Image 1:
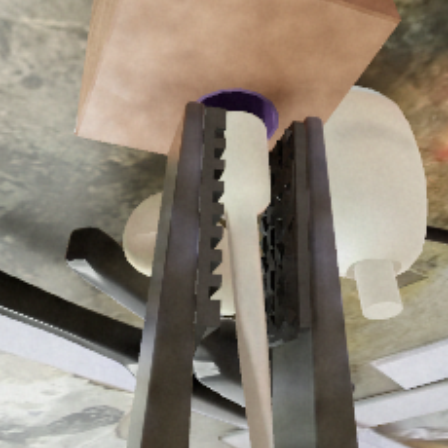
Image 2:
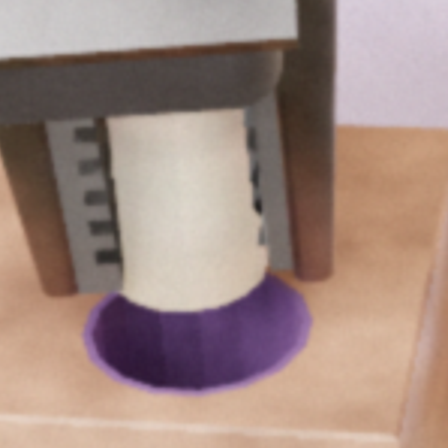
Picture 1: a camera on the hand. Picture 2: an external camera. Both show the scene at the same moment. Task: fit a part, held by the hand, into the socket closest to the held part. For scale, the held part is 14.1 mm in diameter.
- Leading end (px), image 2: (188, 268)
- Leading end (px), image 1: (232, 134)
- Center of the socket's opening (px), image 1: (231, 123)
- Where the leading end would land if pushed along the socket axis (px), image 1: (231, 117)
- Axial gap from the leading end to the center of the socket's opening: 5.2 mm
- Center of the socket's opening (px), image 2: (197, 327)
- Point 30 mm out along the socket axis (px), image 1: (241, 239)
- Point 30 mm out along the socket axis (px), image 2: (172, 39)
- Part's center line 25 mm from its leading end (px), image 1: (241, 233)
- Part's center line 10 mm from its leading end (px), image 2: (180, 174)
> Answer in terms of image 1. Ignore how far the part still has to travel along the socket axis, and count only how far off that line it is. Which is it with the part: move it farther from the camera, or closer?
Move it farther from the camera, 1.9 mm.
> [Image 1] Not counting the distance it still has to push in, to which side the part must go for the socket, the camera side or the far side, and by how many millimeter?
To the far side, 1.9 mm.
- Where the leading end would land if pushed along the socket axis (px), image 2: (192, 315)
